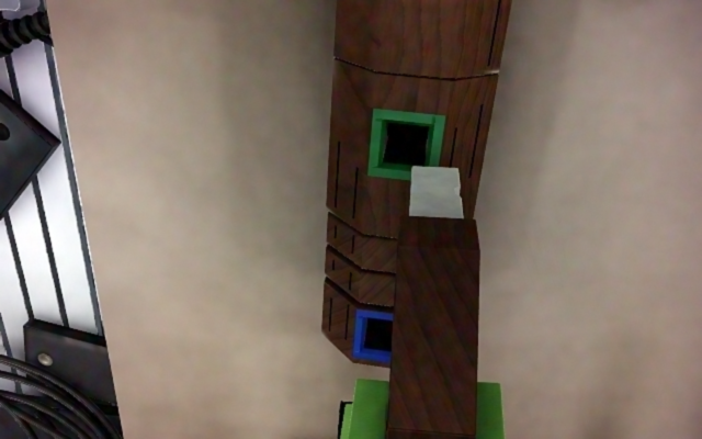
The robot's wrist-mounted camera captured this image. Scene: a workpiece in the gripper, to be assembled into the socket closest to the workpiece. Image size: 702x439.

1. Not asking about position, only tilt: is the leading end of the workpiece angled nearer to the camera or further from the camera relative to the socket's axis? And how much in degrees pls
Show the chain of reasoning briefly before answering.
If it were straight, the workpiece would be seen about 22° from end-on
It's seen about 27° from end-on
Its back end leans 27 - 22 = 5° further from the camera, so its leading end points nearer to the camera
Answer: Nearer, 5°
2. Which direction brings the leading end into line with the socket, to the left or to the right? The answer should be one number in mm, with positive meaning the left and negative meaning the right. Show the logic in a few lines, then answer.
Leading end at (433, 181), socket at (405, 146)
Gap along the axis ≈ 17.7 mm
Pushed straight in, it lands at (433, 158)
Its miss has a component of 29.4 px to the right
Scale that way ≈ 3.4 px/mm
Offset = 29.4 / 3.4 = 8.6 mm
Answer: 8.6
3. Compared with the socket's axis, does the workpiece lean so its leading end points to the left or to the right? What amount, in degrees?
Left, 1°
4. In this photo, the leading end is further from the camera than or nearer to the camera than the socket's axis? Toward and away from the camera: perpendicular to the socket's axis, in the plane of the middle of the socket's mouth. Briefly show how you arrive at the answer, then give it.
Leading end at (433, 181), socket at (405, 146)
Gap along the axis ≈ 17.7 mm
Pushed straight in, it lands at (433, 158)
Its miss has a component of 10.2 px further from the camera
Scale that way ≈ 3.21 px/mm
Offset = 10.2 / 3.21 = 3.2 mm
Answer: Further
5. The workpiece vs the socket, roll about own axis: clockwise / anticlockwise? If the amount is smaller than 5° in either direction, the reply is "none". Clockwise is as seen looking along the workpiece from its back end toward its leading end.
none
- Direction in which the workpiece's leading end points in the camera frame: [0.11, -0.51, 0.85]
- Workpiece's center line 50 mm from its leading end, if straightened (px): (432, 279)
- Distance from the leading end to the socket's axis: 9.2 mm
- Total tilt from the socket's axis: 5°
